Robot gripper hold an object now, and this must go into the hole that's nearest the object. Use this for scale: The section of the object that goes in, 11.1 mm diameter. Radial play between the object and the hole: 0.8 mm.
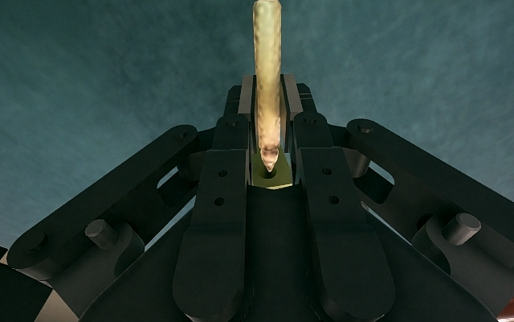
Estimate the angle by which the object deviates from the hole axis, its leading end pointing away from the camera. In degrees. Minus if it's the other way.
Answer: -10

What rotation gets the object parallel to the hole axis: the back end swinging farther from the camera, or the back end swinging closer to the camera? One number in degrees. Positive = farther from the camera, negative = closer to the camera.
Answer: -10

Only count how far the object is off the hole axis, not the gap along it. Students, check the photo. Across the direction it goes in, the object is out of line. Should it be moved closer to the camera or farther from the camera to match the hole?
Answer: Farther

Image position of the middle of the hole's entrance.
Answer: (267, 171)

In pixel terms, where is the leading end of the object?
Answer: (269, 171)

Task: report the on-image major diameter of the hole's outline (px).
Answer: 19 px

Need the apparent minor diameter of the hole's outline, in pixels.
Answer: 14 px

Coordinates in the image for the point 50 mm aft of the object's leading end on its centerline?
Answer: (268, 94)

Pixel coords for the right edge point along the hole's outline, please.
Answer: (276, 171)

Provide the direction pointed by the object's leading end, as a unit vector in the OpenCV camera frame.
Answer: [0.04, 0.83, 0.55]

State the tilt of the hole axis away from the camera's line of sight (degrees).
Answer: 44°

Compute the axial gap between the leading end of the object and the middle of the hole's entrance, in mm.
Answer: 3 mm

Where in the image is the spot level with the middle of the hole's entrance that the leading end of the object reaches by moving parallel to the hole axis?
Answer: (269, 174)

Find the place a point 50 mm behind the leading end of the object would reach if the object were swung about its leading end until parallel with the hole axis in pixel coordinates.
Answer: (269, 101)
